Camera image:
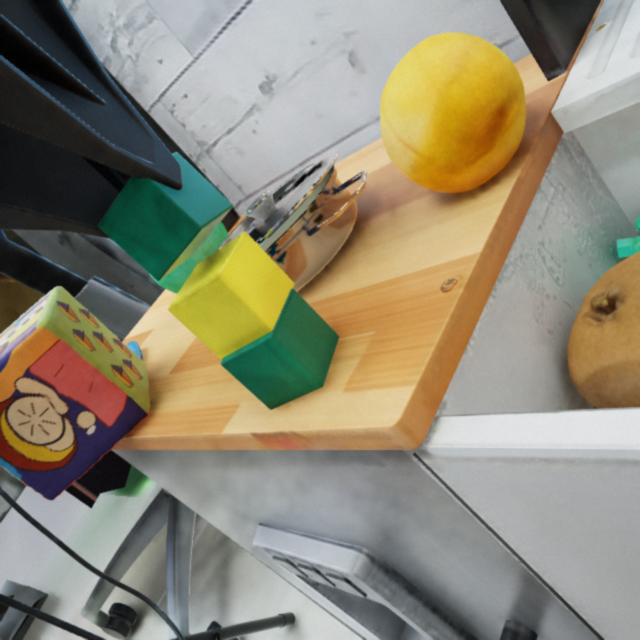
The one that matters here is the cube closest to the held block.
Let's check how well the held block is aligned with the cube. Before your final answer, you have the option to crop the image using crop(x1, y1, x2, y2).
crop(120, 110, 320, 310)
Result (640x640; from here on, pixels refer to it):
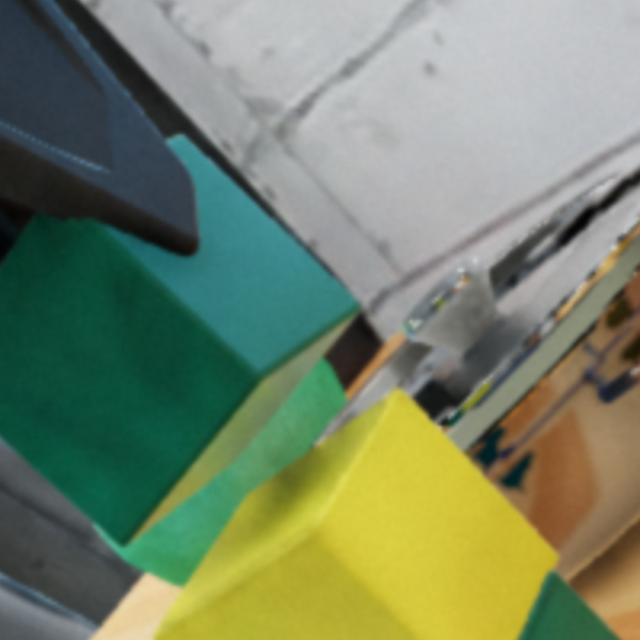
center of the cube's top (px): (274, 509)
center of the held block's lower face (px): (246, 425)
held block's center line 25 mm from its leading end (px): (82, 273)
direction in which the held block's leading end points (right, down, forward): [0.72, 0.68, 0.12]
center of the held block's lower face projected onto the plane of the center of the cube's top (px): (301, 479)
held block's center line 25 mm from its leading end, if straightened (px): (83, 265)
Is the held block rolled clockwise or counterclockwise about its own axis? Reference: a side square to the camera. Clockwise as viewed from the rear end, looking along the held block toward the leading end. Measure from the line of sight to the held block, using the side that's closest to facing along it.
clockwise
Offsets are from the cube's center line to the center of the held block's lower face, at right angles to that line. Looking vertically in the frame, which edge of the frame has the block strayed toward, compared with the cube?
The top edge
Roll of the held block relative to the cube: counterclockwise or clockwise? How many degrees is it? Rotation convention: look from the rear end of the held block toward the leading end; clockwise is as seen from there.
counterclockwise, 8.5°
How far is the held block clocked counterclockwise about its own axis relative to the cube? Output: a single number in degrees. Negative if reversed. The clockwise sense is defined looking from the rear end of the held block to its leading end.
8.5
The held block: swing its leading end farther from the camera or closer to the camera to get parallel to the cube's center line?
farther
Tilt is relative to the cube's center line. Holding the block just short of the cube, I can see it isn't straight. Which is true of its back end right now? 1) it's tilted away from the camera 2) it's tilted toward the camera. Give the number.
1
